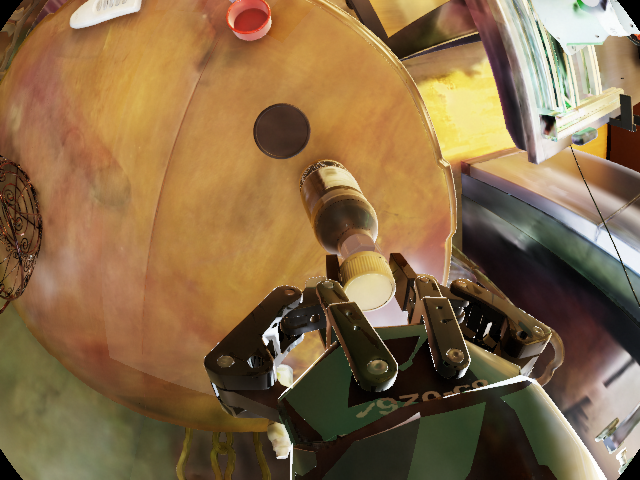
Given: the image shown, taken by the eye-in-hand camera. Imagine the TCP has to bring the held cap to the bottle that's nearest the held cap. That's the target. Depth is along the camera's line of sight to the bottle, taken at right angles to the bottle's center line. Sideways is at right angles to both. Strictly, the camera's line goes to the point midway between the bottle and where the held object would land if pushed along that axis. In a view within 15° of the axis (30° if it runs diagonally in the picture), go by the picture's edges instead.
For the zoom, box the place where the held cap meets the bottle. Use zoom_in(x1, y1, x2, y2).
zoom_in(310, 220, 410, 320)
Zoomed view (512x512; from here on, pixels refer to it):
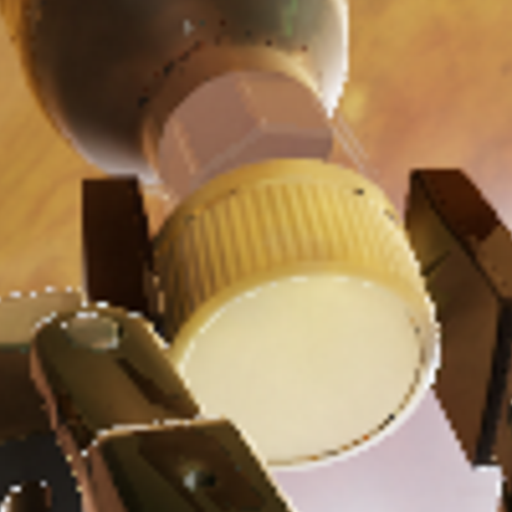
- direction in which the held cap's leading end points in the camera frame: [-0.02, -0.51, 0.86]
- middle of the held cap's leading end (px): (276,271)

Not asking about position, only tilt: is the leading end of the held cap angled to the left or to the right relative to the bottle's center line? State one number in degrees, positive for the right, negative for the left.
7

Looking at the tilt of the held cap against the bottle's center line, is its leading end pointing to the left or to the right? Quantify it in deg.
right, 7 degrees
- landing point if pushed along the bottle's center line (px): (258,232)
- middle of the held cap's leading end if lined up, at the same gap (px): (301,252)
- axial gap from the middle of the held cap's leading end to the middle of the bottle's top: 9.0 mm
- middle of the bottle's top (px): (282,214)
